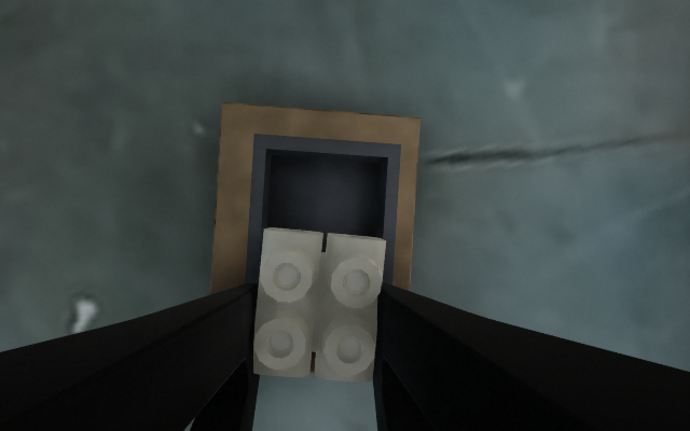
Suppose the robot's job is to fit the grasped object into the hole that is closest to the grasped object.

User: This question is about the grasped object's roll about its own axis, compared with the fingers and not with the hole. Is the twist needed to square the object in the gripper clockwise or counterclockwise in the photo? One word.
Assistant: counterclockwise
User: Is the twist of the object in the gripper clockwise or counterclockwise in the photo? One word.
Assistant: clockwise
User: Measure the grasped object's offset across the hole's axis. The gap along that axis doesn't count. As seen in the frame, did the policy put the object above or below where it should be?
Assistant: Below
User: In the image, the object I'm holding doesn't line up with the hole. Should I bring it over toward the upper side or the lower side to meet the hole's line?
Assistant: upper
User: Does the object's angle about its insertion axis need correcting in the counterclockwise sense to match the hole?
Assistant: Yes.
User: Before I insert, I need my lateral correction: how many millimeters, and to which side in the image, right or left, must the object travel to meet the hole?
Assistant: 0.8 mm, right
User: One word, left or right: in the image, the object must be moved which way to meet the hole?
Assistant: right
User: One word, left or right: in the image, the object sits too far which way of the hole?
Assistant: left
